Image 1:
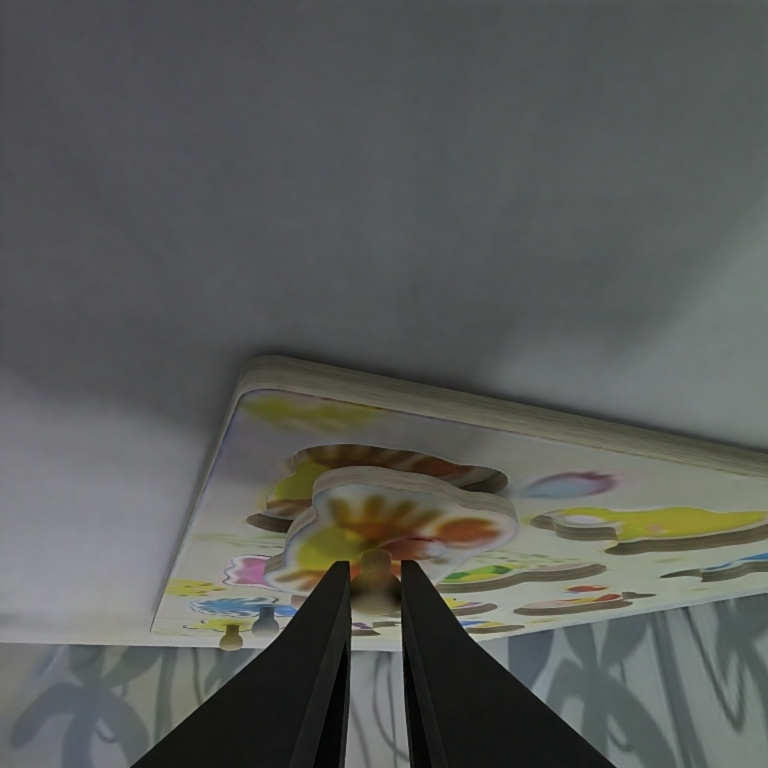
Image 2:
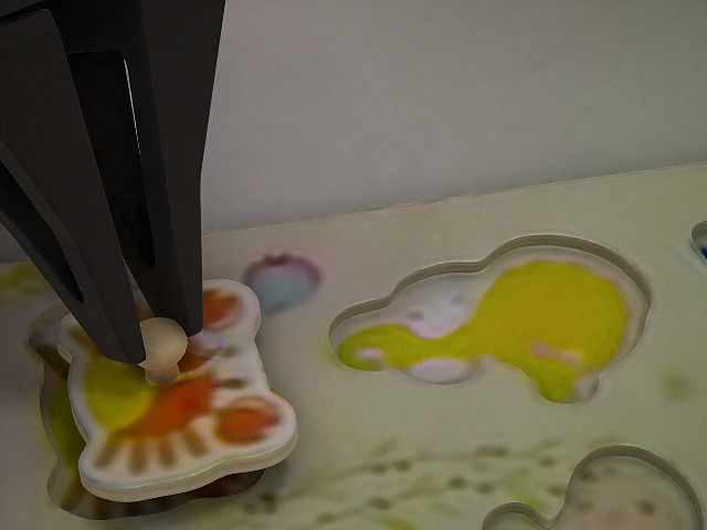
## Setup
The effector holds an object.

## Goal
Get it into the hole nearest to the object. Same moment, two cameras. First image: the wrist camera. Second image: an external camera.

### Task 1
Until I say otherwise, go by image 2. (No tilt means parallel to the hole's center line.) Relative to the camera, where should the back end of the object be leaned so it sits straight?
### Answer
Toward the camera

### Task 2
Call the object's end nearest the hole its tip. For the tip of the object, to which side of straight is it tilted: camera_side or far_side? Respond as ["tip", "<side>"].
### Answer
["tip", "camera_side"]

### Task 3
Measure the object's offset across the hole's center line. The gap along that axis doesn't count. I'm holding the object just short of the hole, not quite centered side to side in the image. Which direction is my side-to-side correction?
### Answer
Leftward.

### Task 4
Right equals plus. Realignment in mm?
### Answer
-6.0 mm

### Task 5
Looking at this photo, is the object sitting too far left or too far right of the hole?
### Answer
It's sitting too far right.

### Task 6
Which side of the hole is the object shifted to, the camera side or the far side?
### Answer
The camera side, 4.1 mm.

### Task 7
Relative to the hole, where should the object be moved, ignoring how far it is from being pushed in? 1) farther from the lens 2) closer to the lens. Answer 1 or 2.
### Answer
1

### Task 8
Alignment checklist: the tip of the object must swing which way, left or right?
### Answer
left
